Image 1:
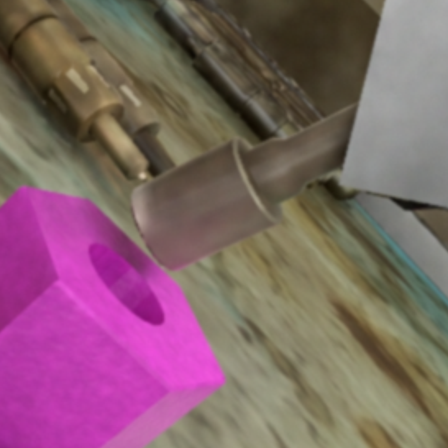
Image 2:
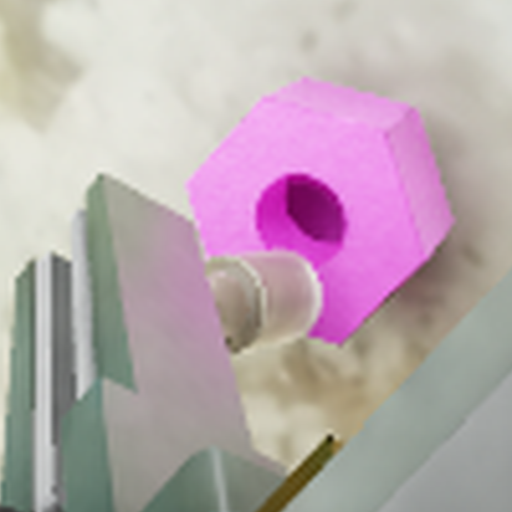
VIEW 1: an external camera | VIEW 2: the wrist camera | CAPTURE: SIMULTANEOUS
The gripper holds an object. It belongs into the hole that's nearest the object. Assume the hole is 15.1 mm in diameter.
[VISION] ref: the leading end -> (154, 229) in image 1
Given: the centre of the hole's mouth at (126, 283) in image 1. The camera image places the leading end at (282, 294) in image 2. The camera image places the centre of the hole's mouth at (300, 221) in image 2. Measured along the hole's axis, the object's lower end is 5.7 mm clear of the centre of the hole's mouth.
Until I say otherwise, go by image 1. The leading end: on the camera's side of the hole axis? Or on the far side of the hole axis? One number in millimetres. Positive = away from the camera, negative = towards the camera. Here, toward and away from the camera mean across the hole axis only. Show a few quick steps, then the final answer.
Image 1: leading end at (154, 229), hole at (126, 283)
Image 2: leading end at (282, 294), hole at (300, 221)
Let g be the gap along the axis, d the offset away from image 1's camera, and s the offset downward in image 1
s ≈ -3.1 mm
In image 1 it looks 8.4 mm out along the axis: 0.95 g + 0.31 d = 8.4
In image 2 it looks 9.1 mm out along the axis: 0.38 g + 0.84 d + 0.39 s = 9.1
Solving: g = 5.7 mm, d = 9.7 mm
Answer: 9.7
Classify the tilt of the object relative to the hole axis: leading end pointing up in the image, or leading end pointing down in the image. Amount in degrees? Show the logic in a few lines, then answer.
Leading end at (154, 229)
30 mm back along its center line: (346, 136)
If it were straight, that would be at (313, 87)
The difference has a component of 58.9 px down in the image
At about 7.4 px/mm, that's 58.9 / 7.4 = 8.0 mm
Its back end leans asin(8.0 / 30) = 15° that way, so its leading end points up in the image
Answer: Up, 15°
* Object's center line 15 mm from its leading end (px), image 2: (231, 303)
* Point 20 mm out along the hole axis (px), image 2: (259, 254)
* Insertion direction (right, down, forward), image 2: [0.35, -0.03, 0.94]
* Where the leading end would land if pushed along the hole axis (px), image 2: (293, 284)
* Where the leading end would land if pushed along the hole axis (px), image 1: (127, 254)
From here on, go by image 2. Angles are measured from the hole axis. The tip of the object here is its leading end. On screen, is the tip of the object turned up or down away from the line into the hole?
down
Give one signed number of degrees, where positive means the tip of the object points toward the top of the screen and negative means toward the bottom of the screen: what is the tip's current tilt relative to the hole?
-11
